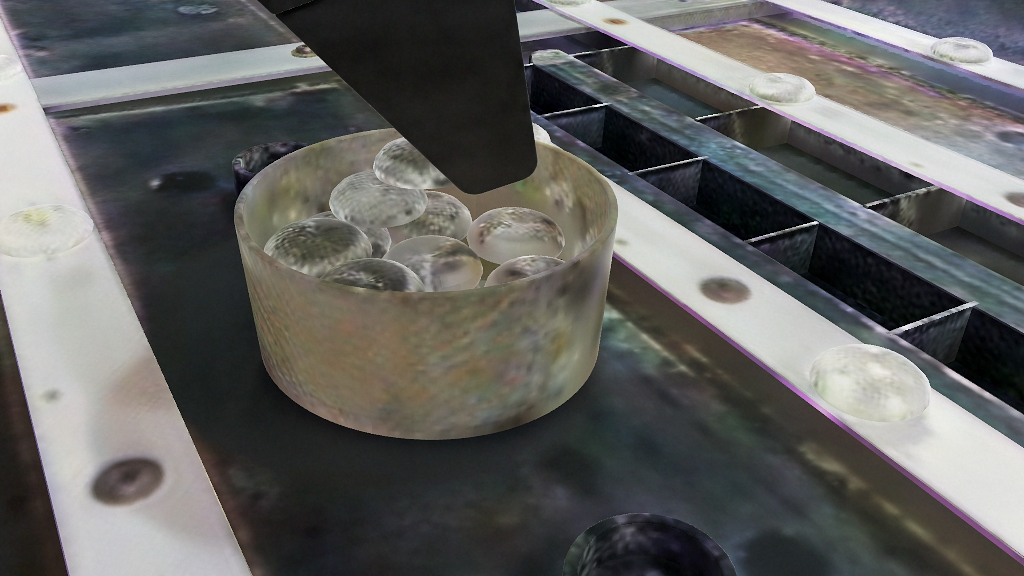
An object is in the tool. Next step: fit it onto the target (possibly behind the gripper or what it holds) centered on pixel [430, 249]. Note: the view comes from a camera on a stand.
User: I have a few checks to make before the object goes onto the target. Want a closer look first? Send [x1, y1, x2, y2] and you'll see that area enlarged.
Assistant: [340, 120, 570, 350]
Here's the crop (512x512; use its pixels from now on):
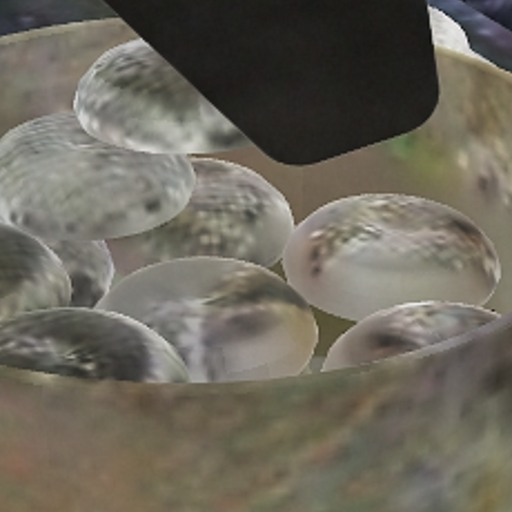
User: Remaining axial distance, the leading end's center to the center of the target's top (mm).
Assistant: 11.1 mm
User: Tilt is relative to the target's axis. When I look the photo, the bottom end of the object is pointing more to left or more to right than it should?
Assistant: right
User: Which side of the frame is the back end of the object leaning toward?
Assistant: Left
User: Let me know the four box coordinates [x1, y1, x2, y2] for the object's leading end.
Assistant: [75, 71, 314, 155]
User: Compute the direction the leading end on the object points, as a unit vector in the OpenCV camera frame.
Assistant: [0.01, 0.89, 0.46]
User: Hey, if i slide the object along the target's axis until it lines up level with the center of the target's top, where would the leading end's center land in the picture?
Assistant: [198, 260]
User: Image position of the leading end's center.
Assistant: [194, 111]
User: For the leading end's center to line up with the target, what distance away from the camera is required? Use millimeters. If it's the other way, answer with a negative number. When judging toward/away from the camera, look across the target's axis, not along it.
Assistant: -3.9
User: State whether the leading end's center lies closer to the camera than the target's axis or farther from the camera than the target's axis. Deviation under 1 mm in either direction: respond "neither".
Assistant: Farther
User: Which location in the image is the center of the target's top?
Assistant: [201, 287]
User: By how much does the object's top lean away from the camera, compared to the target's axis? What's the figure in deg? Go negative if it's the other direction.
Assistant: +4
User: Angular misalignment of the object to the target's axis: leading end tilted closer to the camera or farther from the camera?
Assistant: Closer
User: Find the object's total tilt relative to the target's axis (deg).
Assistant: 4
